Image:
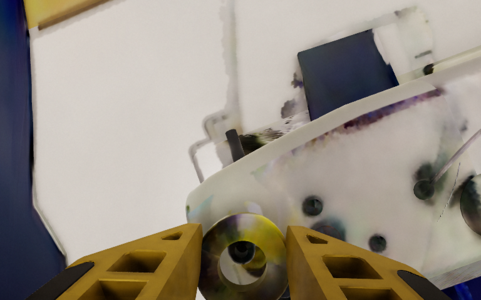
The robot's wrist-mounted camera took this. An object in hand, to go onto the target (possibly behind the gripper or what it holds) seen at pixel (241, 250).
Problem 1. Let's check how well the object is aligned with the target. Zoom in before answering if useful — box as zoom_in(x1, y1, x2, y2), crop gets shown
zoom_in(190, 170, 320, 300)
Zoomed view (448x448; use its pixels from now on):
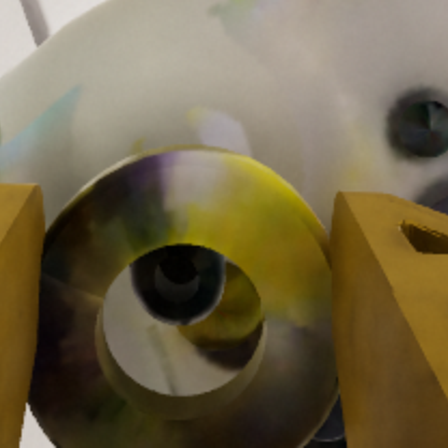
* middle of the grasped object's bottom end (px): [179, 309]
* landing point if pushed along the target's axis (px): [181, 292]

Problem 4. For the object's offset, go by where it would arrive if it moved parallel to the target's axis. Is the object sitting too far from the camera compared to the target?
Yes

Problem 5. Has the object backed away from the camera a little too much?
Yes
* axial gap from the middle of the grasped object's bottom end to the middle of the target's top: 4.8 mm
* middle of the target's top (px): [178, 278]
